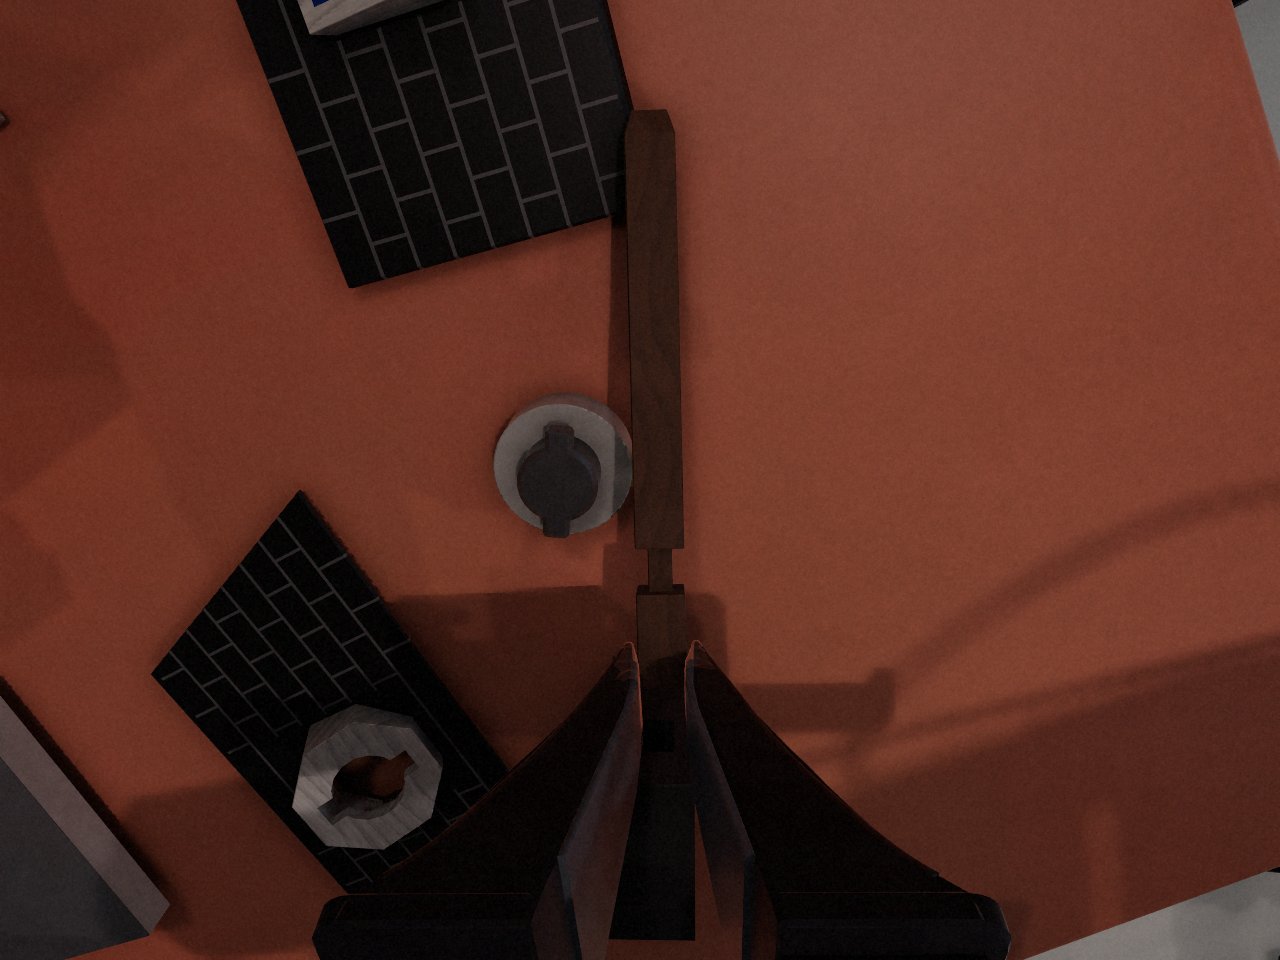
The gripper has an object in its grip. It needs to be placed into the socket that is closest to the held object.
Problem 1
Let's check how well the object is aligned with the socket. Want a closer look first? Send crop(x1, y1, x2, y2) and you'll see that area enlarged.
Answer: crop(450, 450, 870, 870)
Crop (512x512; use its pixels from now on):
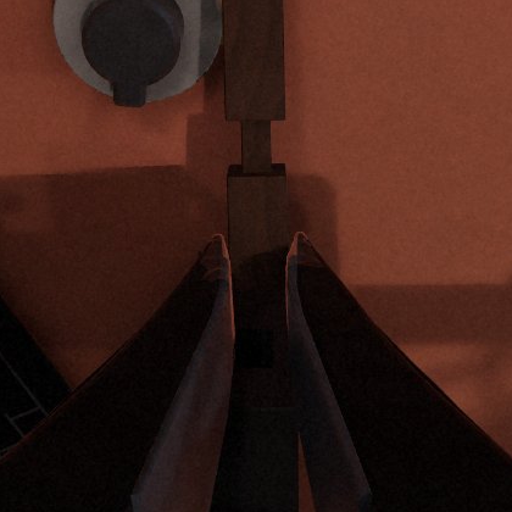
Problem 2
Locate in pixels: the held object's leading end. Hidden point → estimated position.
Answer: [259, 282]
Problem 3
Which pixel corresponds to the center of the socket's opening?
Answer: [244, 348]
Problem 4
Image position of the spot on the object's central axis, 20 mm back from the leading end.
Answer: [256, 167]
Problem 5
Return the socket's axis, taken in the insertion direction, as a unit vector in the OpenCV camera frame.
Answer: [0.03, 0.93, 0.37]
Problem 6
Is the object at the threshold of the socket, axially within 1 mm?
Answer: no
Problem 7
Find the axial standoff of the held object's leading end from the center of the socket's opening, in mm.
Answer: 22 mm
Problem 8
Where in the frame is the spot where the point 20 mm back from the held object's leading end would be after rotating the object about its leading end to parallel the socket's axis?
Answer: [257, 180]
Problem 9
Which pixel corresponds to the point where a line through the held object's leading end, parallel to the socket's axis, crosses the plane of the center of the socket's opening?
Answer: [261, 382]
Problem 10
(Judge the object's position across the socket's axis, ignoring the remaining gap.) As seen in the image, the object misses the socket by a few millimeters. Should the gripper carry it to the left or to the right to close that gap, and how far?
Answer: To the left, 3 mm
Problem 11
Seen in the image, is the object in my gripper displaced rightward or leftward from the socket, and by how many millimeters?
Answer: Rightward, 3 mm
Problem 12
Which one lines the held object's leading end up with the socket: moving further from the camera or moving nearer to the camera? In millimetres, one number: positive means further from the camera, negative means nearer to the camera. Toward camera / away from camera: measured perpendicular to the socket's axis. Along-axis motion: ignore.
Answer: 9
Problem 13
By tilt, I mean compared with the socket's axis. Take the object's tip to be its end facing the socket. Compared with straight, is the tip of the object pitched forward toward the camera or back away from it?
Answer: The tip is pitched forward toward the camera.
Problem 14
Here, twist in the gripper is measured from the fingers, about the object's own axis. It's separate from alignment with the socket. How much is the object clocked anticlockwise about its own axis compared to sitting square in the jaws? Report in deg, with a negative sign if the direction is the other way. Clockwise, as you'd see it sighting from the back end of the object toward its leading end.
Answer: 1
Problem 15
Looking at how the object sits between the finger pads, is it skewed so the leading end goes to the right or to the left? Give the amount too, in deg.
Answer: 0°
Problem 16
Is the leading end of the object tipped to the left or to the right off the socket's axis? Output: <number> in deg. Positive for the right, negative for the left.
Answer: 0
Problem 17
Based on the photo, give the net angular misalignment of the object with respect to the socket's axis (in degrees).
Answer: 18°
